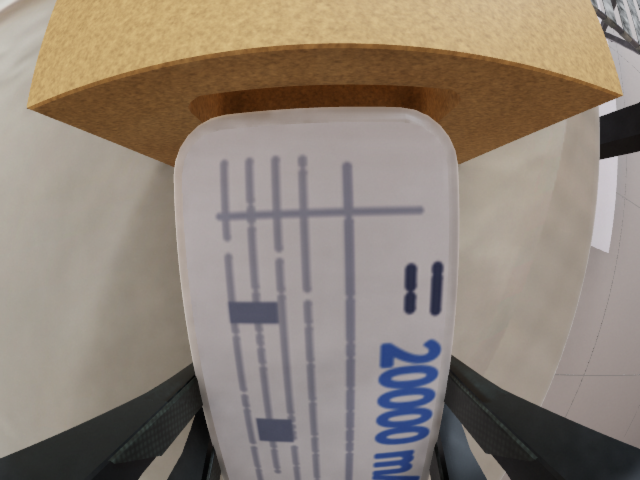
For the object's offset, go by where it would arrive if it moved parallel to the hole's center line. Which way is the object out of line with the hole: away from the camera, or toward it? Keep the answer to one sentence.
It is out of line toward the camera.
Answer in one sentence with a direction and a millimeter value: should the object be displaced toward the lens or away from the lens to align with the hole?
It should be displaced 4 mm away from the lens.
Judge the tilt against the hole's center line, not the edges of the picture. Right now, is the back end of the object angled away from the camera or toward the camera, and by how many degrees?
Away from the camera, 4 degrees
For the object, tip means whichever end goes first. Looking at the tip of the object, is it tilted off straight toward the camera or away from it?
Toward
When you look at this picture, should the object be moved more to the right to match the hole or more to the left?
right
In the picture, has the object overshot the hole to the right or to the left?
It has overshot to the left.
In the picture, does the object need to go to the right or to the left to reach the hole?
It needs to go to the right.
